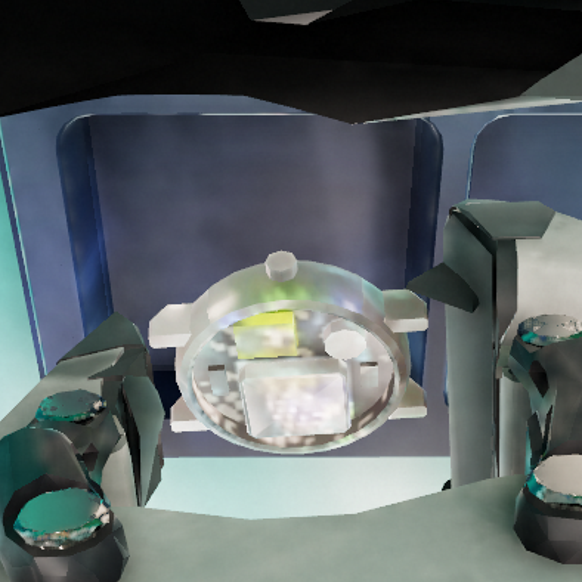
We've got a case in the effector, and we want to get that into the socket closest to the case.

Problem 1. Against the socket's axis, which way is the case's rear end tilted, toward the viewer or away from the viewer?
Away

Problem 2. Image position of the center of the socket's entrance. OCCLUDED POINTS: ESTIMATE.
(254, 281)

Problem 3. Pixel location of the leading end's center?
(292, 339)

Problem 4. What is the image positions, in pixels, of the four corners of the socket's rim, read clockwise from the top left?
(53, 115), (444, 115), (417, 417), (99, 417)

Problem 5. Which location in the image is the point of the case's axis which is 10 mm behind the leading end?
(293, 384)

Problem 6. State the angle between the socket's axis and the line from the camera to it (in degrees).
34°

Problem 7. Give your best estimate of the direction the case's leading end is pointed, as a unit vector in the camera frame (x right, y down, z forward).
[-0.01, -0.72, 0.69]

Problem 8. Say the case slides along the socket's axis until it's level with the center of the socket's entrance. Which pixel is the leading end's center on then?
(293, 281)

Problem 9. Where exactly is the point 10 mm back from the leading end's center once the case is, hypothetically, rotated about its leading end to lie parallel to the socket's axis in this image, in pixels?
(292, 377)

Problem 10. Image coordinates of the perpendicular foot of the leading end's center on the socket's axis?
(250, 340)

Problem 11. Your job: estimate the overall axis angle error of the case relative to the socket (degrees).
8°
